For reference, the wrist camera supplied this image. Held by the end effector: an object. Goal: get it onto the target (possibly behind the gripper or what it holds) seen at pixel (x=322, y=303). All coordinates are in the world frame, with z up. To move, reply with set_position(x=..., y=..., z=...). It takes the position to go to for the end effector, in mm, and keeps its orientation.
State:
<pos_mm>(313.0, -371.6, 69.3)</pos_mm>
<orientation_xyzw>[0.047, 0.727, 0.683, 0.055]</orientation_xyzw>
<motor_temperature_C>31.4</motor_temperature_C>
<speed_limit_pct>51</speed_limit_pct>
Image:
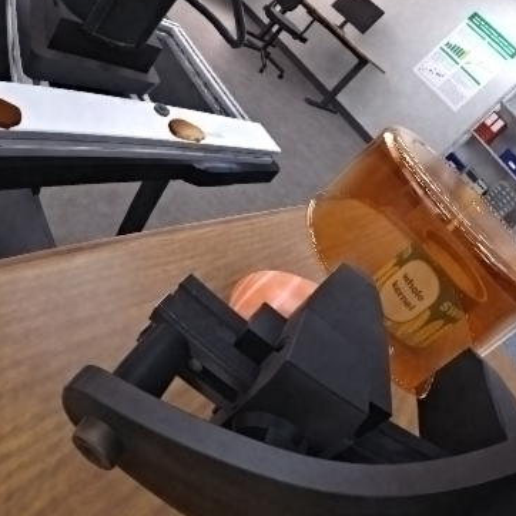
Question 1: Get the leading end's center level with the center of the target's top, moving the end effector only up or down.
set_position(x=313.0, y=-371.6, z=34.5)
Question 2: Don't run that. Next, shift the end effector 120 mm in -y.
set_position(x=313.0, y=-491.6, z=69.3)
